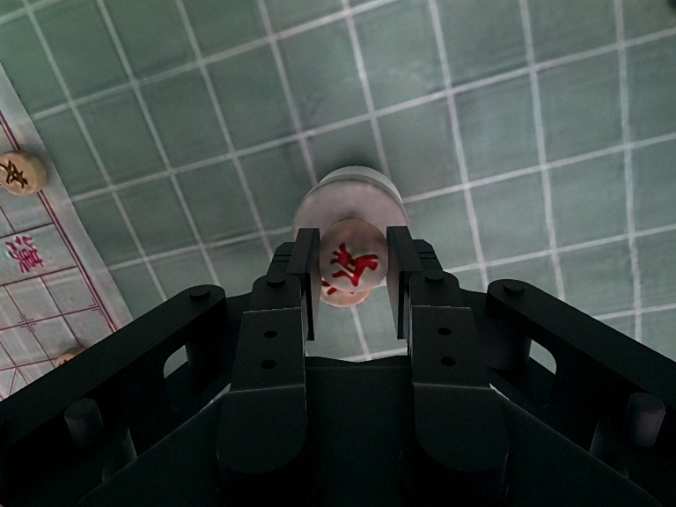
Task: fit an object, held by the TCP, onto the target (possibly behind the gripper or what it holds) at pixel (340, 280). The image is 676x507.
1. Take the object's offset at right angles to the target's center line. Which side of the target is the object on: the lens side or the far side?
the lens side

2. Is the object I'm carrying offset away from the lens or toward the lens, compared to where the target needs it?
It's offset toward the lens.

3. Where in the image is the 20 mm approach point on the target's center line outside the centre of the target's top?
x=334, y=305

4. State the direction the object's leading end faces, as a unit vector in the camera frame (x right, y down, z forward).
[0.02, -0.49, 0.87]

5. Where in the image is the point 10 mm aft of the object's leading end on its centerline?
x=353, y=263

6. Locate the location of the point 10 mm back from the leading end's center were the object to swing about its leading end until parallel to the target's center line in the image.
x=350, y=260

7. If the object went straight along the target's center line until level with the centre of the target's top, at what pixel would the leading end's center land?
x=354, y=244

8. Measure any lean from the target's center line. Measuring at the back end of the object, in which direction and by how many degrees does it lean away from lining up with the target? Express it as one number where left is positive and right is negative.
-7°

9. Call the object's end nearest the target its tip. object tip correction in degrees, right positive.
7

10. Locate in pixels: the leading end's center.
x=353, y=249

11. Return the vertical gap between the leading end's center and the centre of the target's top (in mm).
5

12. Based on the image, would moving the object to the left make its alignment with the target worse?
No

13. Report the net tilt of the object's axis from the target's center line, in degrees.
8
